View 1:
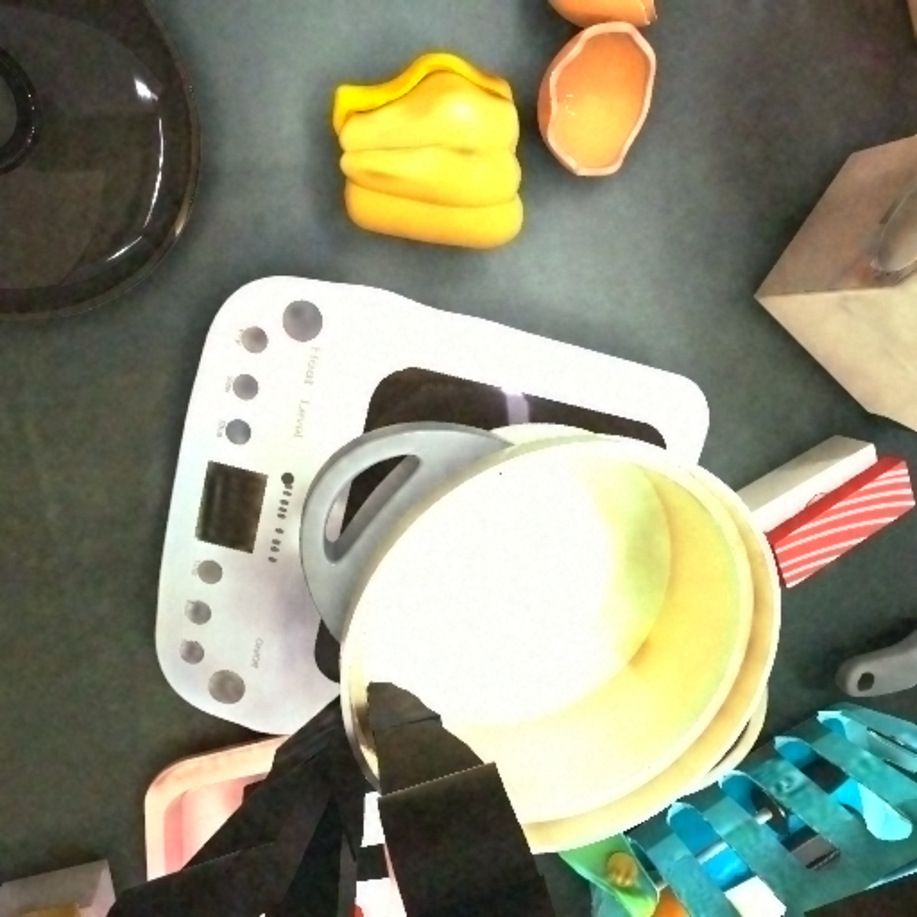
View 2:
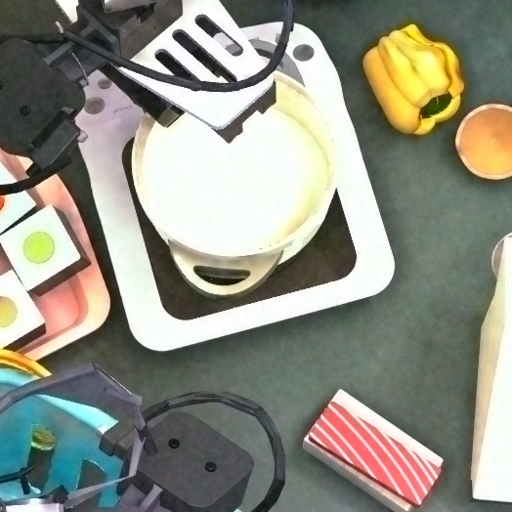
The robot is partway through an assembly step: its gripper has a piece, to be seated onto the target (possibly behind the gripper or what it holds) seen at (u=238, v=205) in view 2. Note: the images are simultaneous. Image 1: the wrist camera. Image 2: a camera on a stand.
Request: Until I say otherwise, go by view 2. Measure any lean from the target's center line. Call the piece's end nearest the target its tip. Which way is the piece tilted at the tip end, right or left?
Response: Right
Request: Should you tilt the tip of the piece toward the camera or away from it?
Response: away
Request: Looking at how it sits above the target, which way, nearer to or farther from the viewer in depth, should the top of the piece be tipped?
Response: Toward the viewer
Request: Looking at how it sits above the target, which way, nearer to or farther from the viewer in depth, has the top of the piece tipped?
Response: Away from the viewer
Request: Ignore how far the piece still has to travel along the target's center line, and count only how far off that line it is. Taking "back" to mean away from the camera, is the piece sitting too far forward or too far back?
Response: too far back
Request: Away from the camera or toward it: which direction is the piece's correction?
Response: Toward the camera.
